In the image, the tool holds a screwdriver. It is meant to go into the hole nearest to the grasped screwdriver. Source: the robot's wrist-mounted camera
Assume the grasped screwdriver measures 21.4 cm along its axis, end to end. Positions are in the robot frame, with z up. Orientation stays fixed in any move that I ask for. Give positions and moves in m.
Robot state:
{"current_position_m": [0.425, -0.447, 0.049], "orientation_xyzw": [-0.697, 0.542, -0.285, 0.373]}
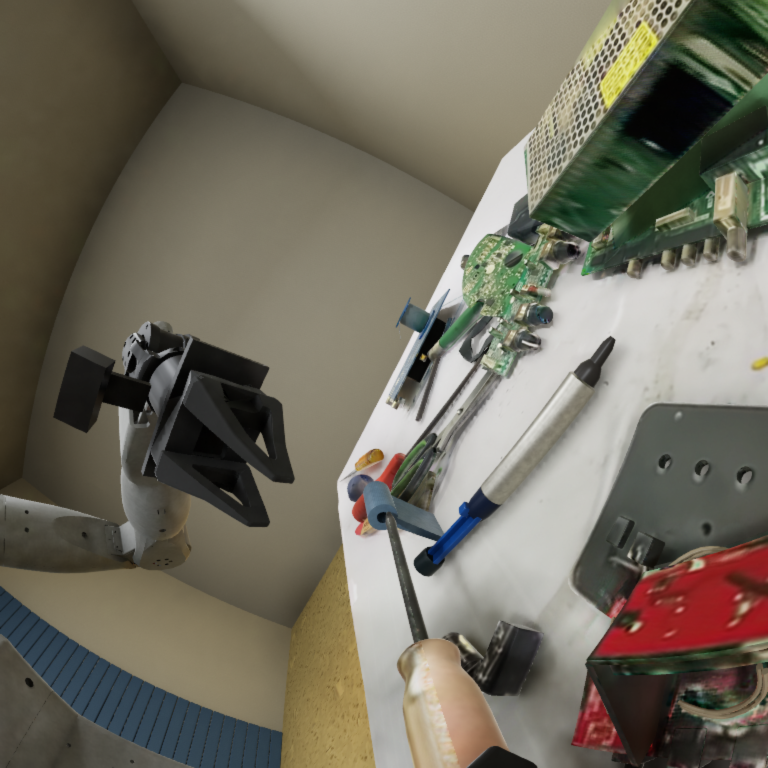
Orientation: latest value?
[-0.697, 0.542, -0.285, 0.373]
